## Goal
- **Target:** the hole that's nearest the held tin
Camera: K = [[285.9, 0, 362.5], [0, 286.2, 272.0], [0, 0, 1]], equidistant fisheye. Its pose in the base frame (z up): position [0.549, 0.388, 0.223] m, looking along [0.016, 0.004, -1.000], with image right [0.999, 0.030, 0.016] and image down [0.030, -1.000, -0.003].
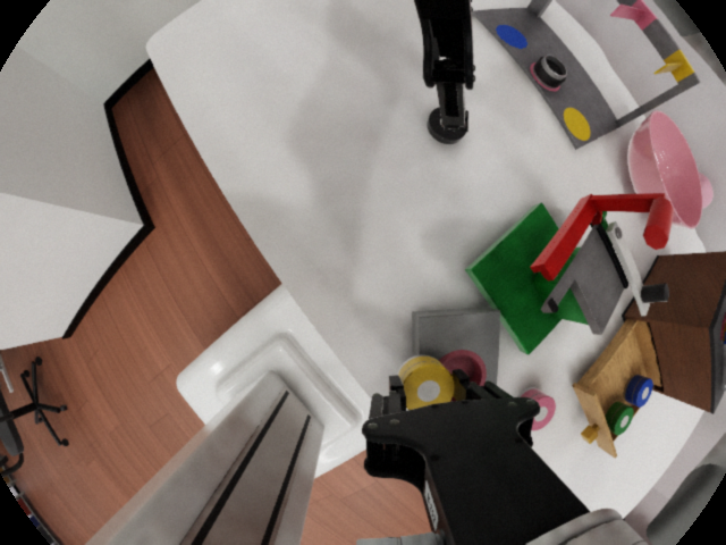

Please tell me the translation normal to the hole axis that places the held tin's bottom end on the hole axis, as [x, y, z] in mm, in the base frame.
[32.5, -4.4, 0.0]

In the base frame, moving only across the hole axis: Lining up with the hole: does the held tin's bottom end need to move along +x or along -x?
+x

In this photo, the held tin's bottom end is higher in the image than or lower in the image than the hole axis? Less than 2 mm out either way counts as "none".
Higher

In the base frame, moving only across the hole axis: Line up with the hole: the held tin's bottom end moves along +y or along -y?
-y

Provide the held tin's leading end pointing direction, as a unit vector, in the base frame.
[0.00, -0.01, -1.00]

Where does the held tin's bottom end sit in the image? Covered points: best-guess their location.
[420, 377]

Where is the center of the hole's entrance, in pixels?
[458, 379]

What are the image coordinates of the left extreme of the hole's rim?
[433, 381]

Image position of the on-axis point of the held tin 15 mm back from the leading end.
[424, 384]

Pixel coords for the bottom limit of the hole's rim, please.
[456, 402]

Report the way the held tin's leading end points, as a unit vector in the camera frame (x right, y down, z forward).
[-0.01, 0.01, 1.00]

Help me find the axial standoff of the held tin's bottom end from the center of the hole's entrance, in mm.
3.7

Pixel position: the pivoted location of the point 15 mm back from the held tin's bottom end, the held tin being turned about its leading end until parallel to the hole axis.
[425, 385]

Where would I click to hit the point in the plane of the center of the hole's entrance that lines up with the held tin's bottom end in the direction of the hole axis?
[419, 376]
